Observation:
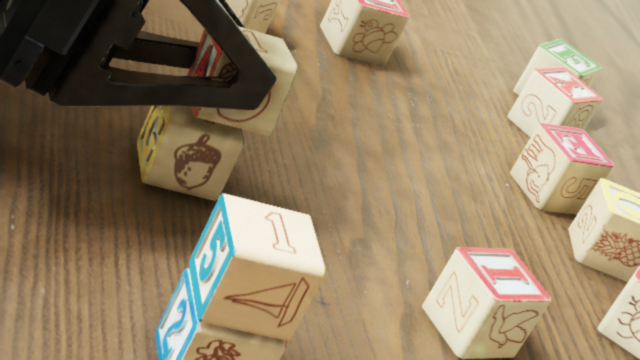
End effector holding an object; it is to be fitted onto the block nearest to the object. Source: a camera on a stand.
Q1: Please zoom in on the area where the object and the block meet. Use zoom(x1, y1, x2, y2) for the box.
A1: zoom(110, 40, 320, 250)
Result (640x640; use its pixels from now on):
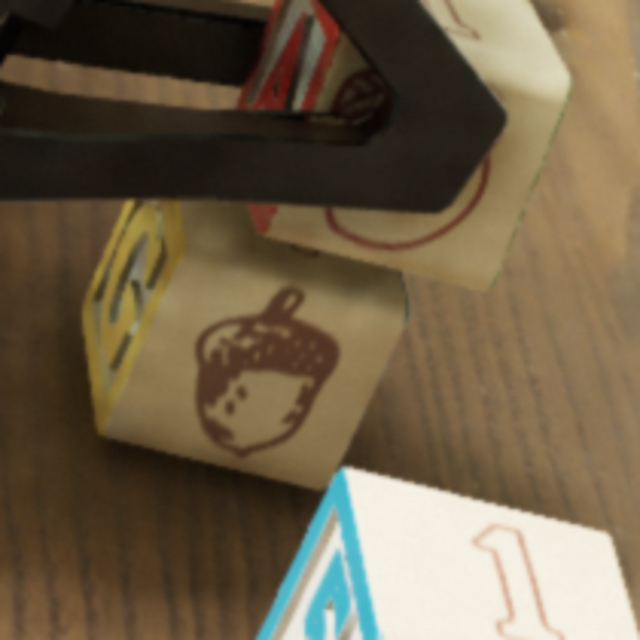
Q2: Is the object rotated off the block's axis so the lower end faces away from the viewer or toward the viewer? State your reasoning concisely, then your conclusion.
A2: If it were straight, the object would be seen about 62° from end-on
It's seen about 69° from end-on
Its top leans 69 - 62 = 7° away from the viewer, so its lower end points toward the viewer
Answer: Toward
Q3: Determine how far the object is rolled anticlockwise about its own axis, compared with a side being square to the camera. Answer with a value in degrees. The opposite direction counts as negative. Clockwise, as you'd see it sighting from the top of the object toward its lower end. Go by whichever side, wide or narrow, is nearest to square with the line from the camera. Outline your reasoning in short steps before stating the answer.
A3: Across its lower end, its midline runs from (240, 190) to (466, 248)
Square to the camera, that would run from (240, 175) to (467, 263)
So it's rolled about 18° anticlockwise
Answer: +18
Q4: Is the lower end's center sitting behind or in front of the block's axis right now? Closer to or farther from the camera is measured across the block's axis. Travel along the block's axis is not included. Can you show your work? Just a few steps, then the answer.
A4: Lower end at (354, 219), block at (285, 214)
Gap along the axis ≈ 4.1 mm
Pushed straight on, it lands at (342, 245)
Its miss has a component of 4.6 px toward the viewer
Scale that way ≈ 3.76 px/mm
Offset = 4.6 / 3.76 = 1.2 mm
Answer: In front
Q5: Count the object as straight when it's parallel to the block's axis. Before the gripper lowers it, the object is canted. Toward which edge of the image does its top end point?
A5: Left
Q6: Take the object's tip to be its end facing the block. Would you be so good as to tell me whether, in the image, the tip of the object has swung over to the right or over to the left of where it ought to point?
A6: It has swung 3° over to the right.
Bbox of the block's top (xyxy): [159, 121, 414, 310]
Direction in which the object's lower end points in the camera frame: [-0.36, 0.85, 0.37]
